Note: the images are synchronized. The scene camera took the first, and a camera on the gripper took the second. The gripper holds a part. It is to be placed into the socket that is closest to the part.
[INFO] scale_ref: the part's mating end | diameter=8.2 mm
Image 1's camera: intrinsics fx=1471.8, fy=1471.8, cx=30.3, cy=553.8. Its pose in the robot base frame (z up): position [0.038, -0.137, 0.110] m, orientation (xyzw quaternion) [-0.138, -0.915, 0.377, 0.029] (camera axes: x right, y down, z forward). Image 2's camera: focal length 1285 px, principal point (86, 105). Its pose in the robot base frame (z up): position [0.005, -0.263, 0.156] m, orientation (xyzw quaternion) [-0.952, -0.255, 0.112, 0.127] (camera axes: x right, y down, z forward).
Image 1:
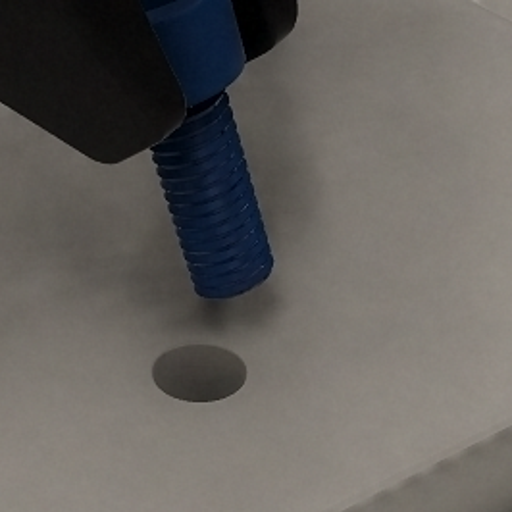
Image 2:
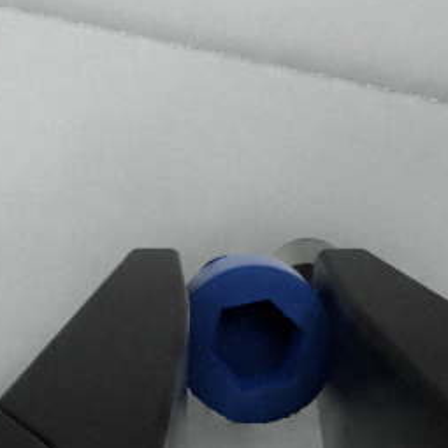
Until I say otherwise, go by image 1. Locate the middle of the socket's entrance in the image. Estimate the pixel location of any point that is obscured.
(199, 371)
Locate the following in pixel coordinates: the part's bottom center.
(234, 278)
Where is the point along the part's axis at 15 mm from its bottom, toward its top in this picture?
(194, 139)
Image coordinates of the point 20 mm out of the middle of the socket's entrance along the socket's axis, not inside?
(206, 190)
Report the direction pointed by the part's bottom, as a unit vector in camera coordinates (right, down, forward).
[0.33, 0.74, 0.58]
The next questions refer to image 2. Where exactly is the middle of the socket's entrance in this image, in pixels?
(308, 281)
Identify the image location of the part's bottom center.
(230, 294)
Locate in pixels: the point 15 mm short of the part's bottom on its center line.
(242, 317)
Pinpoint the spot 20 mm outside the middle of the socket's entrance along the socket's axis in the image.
(311, 243)
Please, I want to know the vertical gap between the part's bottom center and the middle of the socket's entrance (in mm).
5
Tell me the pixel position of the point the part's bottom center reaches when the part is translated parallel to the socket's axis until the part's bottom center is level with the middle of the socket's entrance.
(232, 302)
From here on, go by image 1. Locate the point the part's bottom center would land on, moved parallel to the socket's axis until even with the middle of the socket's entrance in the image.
(232, 323)
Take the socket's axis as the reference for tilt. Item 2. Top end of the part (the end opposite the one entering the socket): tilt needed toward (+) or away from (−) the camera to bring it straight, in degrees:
5.5°
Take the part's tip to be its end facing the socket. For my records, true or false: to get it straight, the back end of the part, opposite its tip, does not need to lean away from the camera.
True
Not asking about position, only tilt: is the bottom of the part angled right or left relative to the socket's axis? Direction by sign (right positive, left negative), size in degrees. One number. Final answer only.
17.2
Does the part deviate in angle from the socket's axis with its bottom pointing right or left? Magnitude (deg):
17.2° right
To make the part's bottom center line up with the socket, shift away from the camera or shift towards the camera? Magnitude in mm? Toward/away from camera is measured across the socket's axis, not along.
8 mm towards
